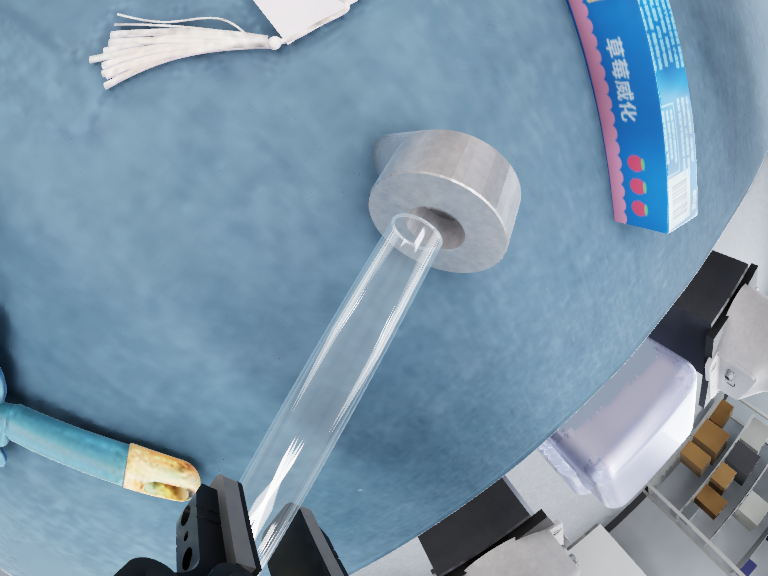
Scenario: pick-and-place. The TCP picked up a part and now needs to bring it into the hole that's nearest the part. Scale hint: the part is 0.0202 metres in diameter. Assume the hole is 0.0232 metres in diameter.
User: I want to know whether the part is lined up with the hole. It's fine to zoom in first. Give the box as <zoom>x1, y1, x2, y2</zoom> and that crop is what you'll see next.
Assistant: <zoom>260, 130, 540, 410</zoom>
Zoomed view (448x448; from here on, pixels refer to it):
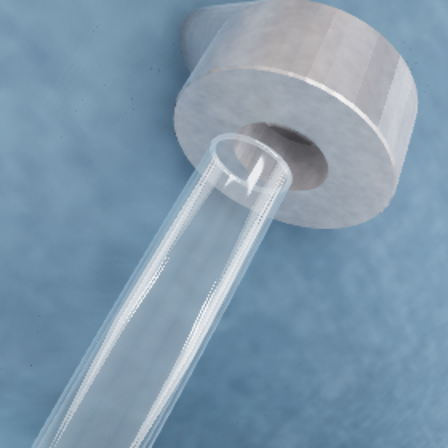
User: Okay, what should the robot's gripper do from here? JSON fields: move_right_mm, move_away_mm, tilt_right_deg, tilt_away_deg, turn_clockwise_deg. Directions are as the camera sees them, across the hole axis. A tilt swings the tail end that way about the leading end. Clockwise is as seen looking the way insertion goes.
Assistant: {"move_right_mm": 5.4, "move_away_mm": 0.8, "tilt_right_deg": 3, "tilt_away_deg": -5, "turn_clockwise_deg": 0}
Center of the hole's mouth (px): [279, 158]
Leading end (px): [251, 162]
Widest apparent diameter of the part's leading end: 90 px
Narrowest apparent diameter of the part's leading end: 44 px
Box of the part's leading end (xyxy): [211, 132, 293, 190]
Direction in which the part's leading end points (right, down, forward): [0.46, -0.82, 0.33]
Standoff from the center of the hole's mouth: 0.0050 m
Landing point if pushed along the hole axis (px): [259, 146]
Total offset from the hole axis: 0.0055 m
